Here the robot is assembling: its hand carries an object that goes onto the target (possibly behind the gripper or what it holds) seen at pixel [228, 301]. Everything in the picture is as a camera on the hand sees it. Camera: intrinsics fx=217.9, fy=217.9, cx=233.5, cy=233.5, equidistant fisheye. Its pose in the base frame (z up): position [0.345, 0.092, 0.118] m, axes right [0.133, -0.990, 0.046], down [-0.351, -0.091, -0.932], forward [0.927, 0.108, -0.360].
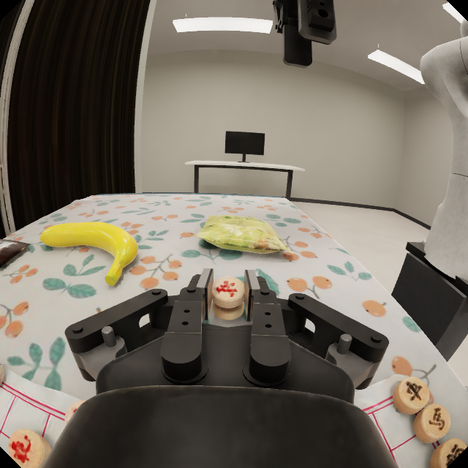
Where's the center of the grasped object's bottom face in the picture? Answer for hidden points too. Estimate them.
[228, 296]

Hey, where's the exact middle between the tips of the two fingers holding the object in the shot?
[228, 285]

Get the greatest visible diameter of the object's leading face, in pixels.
34 px

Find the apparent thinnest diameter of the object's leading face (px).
24 px

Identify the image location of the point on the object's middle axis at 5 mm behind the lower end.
[228, 291]

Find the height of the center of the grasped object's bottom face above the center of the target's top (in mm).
8.8 mm

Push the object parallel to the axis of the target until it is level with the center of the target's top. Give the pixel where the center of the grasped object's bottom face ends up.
[227, 305]

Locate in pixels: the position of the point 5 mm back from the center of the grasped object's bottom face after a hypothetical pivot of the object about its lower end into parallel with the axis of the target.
[228, 290]

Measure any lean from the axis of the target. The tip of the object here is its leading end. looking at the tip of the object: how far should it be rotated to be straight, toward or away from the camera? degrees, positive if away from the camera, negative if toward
-10°

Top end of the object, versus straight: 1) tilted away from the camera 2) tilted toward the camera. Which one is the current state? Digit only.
2

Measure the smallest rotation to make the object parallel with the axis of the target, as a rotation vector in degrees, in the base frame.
[-1, 10, 0]

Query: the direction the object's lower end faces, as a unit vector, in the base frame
[0.18, 0.01, -0.98]

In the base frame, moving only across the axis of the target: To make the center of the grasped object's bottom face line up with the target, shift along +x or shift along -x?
+x

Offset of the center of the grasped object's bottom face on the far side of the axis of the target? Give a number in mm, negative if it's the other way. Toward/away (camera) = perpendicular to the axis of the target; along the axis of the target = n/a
-5.0

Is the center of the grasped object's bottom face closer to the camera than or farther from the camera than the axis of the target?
closer
